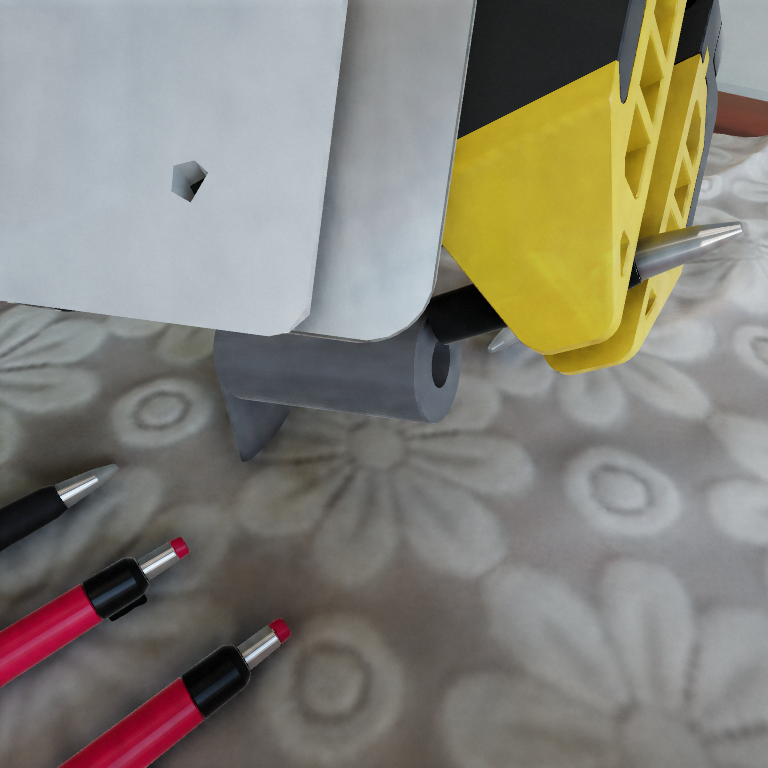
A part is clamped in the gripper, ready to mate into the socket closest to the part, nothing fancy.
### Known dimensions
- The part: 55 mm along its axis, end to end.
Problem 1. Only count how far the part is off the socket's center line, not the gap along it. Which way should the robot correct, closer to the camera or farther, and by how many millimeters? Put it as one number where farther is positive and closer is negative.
+7.9 mm
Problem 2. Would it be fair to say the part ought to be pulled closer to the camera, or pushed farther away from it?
pushed
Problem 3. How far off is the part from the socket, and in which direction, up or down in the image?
9.2 mm up
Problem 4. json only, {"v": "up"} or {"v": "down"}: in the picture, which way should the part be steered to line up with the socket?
{"v": "down"}
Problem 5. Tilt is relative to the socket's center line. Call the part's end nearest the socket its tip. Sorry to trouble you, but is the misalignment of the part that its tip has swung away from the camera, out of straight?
Yes
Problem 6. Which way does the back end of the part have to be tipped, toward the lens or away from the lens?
Away from the lens
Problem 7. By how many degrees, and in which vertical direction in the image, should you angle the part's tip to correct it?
17° up
